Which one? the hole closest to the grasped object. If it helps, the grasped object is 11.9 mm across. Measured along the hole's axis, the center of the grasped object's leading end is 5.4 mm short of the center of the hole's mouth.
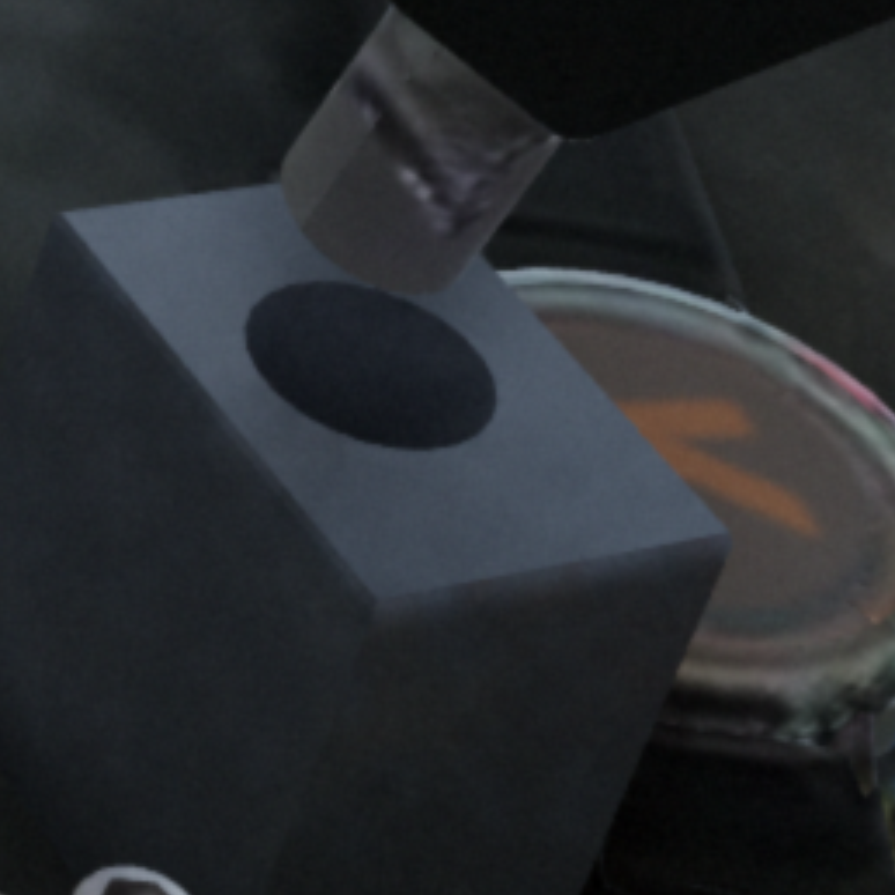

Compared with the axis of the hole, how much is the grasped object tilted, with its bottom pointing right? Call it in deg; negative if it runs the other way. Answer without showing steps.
-13
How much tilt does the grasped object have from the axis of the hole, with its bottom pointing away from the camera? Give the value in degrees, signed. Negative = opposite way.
1
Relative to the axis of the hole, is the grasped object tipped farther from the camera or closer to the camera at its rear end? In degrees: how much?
closer, 1°
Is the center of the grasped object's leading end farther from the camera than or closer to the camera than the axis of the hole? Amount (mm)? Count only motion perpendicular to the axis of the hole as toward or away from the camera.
farther, 5.4 mm
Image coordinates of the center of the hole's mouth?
(370, 364)
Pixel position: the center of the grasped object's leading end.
(369, 221)
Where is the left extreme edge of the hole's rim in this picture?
(247, 316)
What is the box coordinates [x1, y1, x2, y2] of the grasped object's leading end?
[276, 145, 460, 300]
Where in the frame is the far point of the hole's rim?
(396, 295)
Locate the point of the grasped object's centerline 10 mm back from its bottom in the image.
(456, 100)
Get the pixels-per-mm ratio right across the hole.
17.9
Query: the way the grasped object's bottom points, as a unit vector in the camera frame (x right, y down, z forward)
[-0.45, 0.72, 0.53]
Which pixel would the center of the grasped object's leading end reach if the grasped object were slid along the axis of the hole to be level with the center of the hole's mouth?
(341, 295)
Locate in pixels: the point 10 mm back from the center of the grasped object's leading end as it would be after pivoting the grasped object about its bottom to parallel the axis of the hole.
(421, 80)
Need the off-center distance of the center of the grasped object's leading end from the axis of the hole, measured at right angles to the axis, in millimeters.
6.1 mm
